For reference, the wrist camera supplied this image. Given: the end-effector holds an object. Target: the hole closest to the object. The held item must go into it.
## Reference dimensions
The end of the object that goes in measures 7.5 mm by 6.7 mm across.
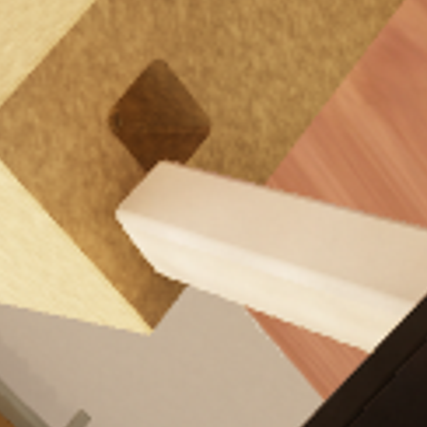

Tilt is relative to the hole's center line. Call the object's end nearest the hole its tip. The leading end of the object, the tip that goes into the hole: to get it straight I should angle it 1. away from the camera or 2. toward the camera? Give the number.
2
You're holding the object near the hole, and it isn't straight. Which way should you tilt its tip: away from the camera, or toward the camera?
toward
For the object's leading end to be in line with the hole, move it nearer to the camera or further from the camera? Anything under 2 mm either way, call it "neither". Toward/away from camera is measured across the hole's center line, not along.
neither
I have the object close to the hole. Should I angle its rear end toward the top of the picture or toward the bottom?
Top
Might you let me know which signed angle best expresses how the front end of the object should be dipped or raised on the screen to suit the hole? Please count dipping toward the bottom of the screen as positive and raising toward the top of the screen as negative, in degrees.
+7.2°
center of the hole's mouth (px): (160, 123)
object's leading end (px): (159, 215)
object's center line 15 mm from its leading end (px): (273, 254)
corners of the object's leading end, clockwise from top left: (162, 153), (210, 218), (156, 276), (105, 212)
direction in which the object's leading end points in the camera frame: [-0.62, -0.15, 0.77]
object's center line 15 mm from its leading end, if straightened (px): (281, 229)
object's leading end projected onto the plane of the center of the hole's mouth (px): (144, 213)
